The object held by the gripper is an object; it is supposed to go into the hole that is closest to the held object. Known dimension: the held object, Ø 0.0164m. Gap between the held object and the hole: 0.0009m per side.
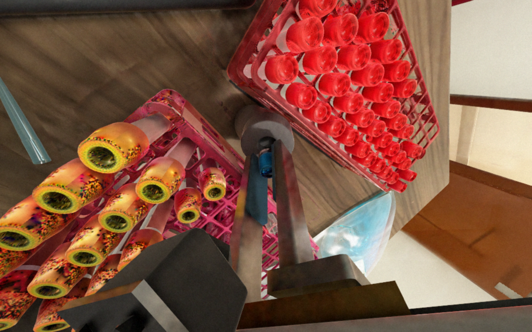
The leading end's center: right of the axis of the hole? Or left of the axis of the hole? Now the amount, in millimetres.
1 mm right

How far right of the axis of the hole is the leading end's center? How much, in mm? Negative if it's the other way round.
1

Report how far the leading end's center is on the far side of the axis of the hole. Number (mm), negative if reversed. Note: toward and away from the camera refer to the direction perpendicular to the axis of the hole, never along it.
2

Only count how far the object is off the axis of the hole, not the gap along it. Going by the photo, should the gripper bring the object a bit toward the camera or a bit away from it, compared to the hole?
A bit toward the camera, 2 mm.
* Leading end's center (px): (268, 155)
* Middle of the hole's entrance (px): (267, 145)
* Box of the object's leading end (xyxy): [258, 147, 278, 163]
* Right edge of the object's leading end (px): (278, 155)
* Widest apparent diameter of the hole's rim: 21 px
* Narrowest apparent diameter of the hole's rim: 18 px
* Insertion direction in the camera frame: [0.00, -0.66, 0.75]
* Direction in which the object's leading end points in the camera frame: [-0.03, -0.69, 0.72]
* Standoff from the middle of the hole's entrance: 12 mm
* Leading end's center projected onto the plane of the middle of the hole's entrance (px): (268, 147)
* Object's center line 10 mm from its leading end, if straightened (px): (268, 163)
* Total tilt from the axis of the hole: 3°
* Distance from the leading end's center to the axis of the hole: 2 mm
